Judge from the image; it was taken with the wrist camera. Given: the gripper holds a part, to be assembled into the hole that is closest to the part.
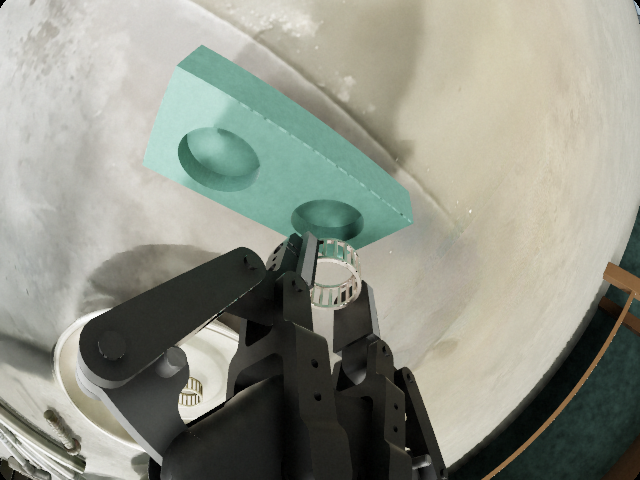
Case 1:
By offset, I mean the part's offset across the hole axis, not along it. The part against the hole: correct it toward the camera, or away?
toward the camera
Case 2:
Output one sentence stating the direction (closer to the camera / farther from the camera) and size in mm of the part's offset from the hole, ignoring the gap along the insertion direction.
The part is 13.4 mm farther from the camera.
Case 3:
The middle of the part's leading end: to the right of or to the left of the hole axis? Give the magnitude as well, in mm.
2.3 mm right
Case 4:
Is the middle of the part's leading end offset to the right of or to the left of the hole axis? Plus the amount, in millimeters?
2.3 mm right
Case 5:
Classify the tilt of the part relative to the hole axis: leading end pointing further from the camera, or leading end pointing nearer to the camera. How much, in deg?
27° further
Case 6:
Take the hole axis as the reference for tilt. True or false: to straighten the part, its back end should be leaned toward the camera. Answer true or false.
false
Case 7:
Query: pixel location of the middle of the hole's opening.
(327, 223)
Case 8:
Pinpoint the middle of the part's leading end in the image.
(328, 264)
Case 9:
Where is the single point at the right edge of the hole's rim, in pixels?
(363, 226)
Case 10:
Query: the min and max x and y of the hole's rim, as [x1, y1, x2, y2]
[290, 199, 364, 242]
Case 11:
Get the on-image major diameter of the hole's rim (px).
74
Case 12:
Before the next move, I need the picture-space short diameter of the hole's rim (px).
43
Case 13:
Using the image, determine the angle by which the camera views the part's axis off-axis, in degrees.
36
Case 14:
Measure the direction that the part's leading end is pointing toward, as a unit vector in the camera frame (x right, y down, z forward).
[0.07, -0.51, 0.85]
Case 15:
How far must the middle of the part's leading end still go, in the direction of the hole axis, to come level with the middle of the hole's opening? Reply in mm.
16.9 mm
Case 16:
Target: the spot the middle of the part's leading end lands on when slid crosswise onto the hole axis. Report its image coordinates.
(325, 251)
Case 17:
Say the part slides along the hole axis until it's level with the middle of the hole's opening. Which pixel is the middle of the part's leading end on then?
(330, 237)
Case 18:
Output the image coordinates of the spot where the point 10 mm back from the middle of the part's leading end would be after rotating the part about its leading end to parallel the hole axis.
(327, 281)
